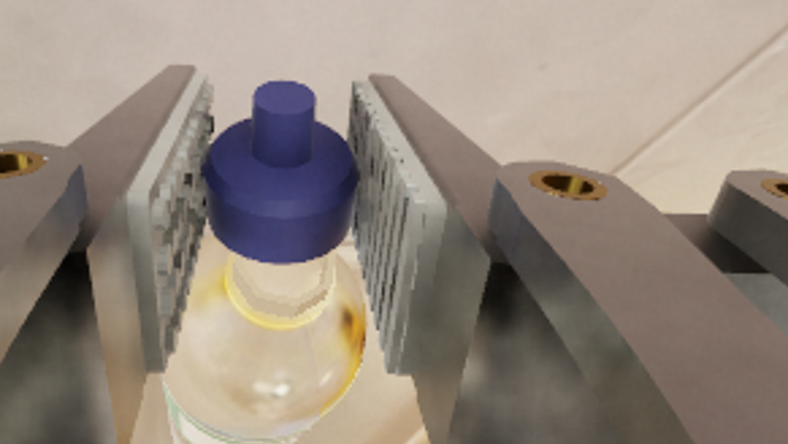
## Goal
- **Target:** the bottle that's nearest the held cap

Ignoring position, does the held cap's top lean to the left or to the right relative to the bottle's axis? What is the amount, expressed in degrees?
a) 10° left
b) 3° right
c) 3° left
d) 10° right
a
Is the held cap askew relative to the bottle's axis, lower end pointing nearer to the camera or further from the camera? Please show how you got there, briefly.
Lower end at (280, 210)
20 mm back along its center line: (284, 108)
If it were straight, that would be at (299, 138)
The difference has a component of 28.1 px further from the camera
At about 5.53 px/mm, that's 28.1 / 5.53 = 5.1 mm
Its top leans asin(5.1 / 20) = 15° that way, so its lower end points nearer to the camera
So: nearer
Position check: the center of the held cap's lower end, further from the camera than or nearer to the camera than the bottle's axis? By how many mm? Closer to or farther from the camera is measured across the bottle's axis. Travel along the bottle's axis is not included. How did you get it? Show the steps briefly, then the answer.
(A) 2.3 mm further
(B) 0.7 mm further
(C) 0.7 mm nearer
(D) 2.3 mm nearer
Lower end at (280, 210), bottle at (287, 257)
Gap along the axis ≈ 11.5 mm
Pushed straight on, it lands at (272, 241)
Its miss has a component of 10.9 px further from the camera
Scale that way ≈ 4.7 px/mm
Offset = 10.9 / 4.7 = 2.3 mm
So: A
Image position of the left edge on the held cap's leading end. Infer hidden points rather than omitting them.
(209, 198)
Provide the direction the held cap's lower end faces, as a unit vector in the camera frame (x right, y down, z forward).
[-0.06, 0.67, 0.74]
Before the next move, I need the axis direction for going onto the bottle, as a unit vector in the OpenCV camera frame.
[-0.18, 0.42, 0.89]
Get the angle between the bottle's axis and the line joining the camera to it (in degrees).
27°
